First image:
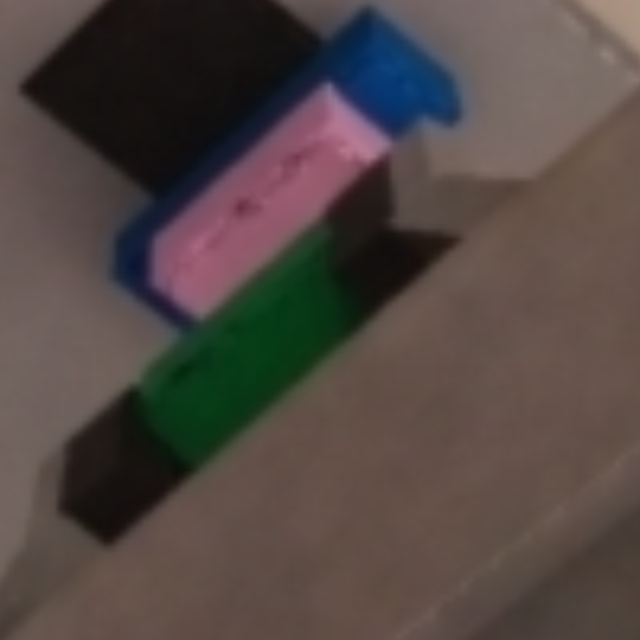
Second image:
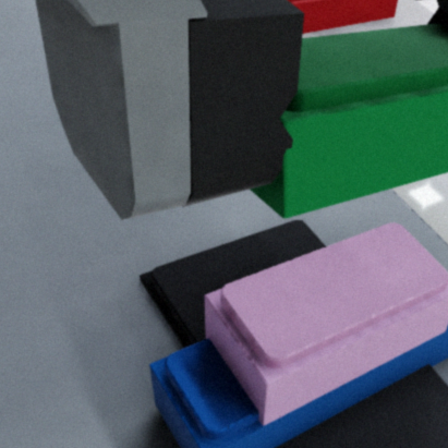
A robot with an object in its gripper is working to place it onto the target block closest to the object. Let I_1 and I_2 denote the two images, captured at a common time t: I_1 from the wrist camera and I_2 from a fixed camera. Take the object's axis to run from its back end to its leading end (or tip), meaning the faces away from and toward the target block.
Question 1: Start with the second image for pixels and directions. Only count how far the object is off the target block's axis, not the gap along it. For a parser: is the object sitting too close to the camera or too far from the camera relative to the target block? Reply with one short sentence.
It is too far from the camera.
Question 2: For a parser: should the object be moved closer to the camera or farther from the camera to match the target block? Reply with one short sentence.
It should be moved closer to the camera.
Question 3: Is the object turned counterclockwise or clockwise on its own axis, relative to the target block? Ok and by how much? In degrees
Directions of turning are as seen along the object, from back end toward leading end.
Clockwise, 1°
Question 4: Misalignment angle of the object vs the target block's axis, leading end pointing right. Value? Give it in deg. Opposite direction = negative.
6
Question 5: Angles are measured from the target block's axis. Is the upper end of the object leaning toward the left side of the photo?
Yes
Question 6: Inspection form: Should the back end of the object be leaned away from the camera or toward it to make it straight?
The back end should be leaned 11° toward the camera.
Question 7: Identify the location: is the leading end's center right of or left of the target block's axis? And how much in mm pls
0 mm
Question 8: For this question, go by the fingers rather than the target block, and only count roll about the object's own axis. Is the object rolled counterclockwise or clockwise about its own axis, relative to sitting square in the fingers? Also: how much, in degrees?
Clockwise, 1°
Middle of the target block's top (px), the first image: [286, 251]
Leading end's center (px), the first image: [293, 331]
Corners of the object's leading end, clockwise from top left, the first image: [143, 369], [347, 191], [449, 292], [243, 465]
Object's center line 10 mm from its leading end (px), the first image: [286, 373]
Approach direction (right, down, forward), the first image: [0.03, -0.43, 0.90]
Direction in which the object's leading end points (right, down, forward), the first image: [0.15, -0.27, 0.95]
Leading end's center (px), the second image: [369, 153]
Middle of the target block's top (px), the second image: [342, 282]
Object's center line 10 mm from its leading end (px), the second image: [376, 66]
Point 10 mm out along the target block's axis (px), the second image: [353, 227]
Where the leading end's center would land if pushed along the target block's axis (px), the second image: [346, 270]
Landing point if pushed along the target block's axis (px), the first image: [287, 234]
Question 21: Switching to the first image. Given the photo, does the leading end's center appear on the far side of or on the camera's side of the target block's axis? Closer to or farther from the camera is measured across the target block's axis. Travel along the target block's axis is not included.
Camera's side
